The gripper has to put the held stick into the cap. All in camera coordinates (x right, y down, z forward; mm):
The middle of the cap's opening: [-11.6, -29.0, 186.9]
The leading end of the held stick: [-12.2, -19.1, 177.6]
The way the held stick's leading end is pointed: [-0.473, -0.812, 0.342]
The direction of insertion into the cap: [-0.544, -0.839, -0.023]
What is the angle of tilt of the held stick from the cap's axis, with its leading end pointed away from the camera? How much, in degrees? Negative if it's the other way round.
21
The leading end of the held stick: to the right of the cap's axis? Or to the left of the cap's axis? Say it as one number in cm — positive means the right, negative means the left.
-0.58
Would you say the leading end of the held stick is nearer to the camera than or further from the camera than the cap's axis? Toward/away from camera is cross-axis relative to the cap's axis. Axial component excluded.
Nearer
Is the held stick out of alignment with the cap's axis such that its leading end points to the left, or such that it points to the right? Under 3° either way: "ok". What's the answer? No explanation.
ok
